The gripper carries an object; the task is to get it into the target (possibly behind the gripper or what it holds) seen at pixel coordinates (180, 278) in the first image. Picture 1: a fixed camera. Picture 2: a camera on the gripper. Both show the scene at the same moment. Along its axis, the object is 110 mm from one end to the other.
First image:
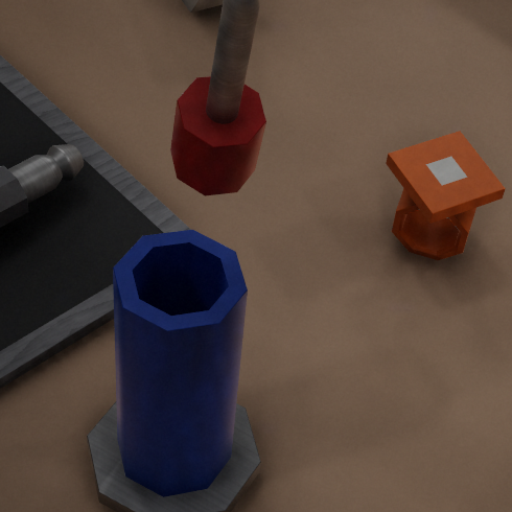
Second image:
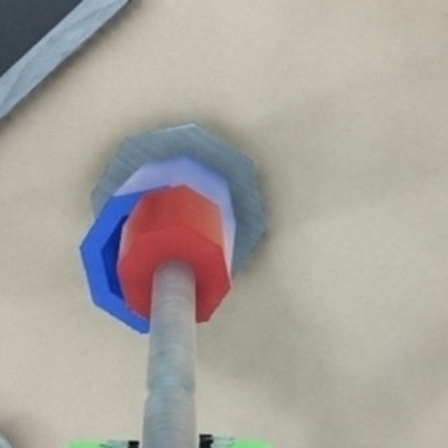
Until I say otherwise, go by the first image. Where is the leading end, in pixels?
(212, 160)

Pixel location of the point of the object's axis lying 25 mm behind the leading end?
(224, 99)

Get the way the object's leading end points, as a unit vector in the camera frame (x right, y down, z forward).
[-0.26, 0.41, 0.87]

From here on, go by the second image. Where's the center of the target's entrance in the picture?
(154, 261)

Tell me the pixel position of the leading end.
(175, 234)

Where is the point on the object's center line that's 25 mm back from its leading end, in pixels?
(173, 288)

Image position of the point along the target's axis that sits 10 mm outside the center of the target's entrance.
(150, 270)

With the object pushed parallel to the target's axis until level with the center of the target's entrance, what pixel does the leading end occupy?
(185, 212)

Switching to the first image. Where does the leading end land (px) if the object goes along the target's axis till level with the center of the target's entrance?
(207, 246)

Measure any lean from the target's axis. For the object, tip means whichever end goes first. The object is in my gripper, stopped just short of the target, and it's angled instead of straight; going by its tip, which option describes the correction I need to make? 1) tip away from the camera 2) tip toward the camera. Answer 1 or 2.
2

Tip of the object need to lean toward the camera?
Yes

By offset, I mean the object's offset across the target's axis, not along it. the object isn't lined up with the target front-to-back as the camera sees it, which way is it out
back, away from the camera

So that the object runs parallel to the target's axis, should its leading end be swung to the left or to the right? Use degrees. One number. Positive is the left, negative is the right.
-3

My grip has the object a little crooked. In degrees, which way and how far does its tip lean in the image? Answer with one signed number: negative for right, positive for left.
3°

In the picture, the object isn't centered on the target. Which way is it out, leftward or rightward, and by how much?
Rightward, 6.2 mm

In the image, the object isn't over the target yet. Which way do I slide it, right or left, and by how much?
Left, 6.2 mm

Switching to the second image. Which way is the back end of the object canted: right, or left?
It's canted right.
